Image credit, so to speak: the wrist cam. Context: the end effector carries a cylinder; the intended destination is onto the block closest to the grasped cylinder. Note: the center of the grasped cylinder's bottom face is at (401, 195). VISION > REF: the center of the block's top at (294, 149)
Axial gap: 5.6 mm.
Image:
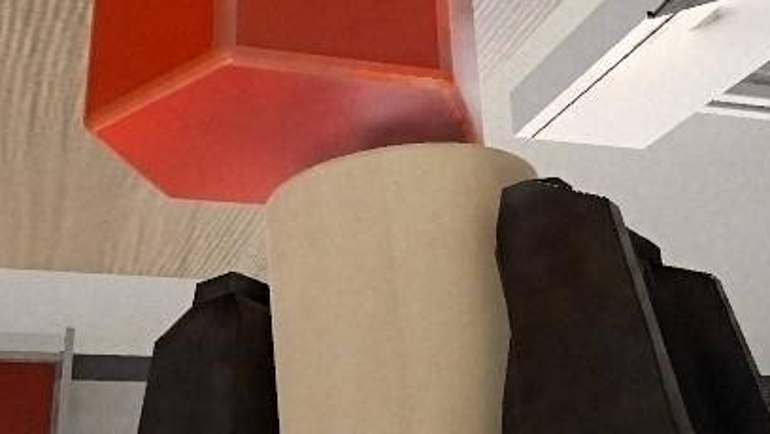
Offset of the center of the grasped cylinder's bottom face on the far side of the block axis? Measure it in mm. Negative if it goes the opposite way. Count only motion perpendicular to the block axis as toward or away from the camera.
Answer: -1
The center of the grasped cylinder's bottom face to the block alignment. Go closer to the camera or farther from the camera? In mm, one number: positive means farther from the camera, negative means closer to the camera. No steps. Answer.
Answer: 1
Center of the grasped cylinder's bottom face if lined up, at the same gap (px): (294, 199)
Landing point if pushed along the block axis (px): (398, 144)
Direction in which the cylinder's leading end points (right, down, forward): [-0.11, -0.90, 0.43]
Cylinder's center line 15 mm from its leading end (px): (419, 339)
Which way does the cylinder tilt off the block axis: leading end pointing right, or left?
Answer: Left
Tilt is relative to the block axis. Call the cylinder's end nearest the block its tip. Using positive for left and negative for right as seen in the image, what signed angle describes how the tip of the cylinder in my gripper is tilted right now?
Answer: 4.5°
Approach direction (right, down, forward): [-0.03, -0.91, 0.42]
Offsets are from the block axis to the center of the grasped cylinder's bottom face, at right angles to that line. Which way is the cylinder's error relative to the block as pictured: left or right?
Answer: Right
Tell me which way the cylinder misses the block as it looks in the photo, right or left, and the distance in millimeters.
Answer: Right, 11 millimeters
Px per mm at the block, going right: 9.4
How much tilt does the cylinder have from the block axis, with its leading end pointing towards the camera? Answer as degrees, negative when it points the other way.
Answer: -0.5
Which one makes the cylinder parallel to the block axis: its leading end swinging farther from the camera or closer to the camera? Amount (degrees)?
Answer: 0.5 deg closer
